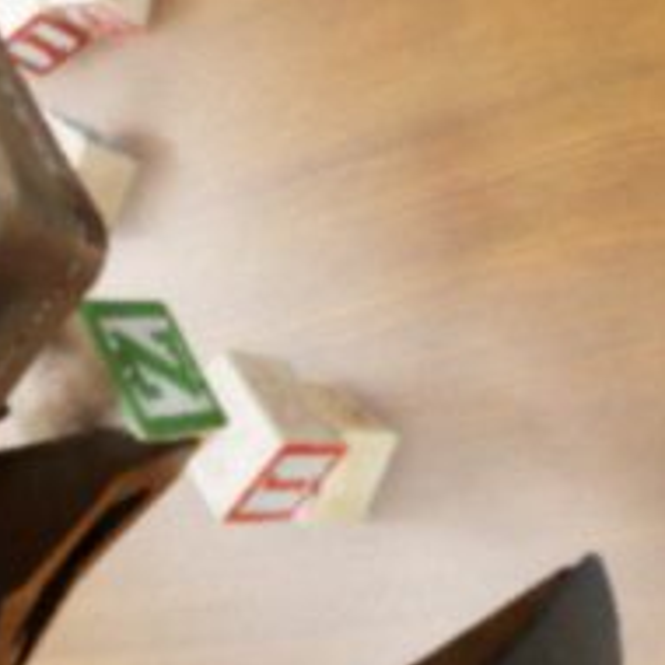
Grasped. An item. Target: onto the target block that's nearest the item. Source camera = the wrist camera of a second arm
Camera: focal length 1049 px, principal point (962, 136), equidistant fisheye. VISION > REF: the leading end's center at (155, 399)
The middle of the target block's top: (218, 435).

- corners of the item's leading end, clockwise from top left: (87, 376), (165, 300), (232, 424), (150, 496)
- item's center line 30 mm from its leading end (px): (66, 409)
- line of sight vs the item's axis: 38.9°
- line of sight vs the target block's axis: 40.9°
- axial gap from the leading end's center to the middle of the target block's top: 0.0316 m
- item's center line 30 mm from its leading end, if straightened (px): (56, 387)
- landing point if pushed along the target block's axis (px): (243, 409)
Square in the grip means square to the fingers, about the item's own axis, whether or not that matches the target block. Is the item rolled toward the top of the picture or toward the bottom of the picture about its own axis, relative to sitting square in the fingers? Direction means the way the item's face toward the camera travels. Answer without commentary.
down
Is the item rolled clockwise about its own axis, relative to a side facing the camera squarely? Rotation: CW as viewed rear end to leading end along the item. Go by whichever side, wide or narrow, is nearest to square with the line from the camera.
no
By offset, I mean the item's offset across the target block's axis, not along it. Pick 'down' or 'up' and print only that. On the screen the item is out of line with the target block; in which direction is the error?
up
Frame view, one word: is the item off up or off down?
up
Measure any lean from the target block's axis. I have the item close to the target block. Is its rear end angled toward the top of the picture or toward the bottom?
Bottom
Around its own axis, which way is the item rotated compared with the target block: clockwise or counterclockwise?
clockwise
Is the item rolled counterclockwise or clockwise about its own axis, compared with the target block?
clockwise
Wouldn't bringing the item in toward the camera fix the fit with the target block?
No
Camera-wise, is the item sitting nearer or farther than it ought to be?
nearer
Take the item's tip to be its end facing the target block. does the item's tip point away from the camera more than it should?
yes
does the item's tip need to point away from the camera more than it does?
no
